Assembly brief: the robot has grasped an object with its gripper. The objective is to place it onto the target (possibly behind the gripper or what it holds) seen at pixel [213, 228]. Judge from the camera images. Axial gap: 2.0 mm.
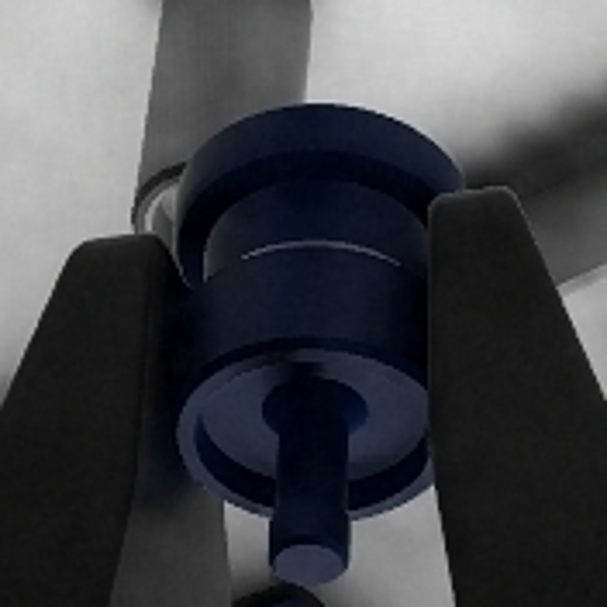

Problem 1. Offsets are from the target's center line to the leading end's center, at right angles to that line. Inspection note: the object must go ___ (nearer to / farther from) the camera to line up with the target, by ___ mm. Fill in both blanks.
Farther from, 4 mm

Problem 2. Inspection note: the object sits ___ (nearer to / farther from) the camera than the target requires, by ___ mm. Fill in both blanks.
Nearer to, 4 mm

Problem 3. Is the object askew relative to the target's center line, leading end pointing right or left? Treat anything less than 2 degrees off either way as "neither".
neither

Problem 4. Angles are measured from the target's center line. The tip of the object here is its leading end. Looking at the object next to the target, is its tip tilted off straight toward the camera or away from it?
Its tip is tilted off toward the camera.

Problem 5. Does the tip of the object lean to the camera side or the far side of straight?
It leans to the camera side, by 2°.

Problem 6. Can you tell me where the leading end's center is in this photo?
(322, 203)

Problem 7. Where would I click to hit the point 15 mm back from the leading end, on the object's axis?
(313, 438)

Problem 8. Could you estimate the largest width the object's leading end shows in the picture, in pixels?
294

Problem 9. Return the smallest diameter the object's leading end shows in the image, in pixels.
205

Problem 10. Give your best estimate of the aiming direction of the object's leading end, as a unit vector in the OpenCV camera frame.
[0.03, -0.74, 0.67]

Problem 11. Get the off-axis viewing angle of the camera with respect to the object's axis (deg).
46

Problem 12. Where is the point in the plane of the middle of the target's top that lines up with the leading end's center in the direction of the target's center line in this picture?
(324, 176)
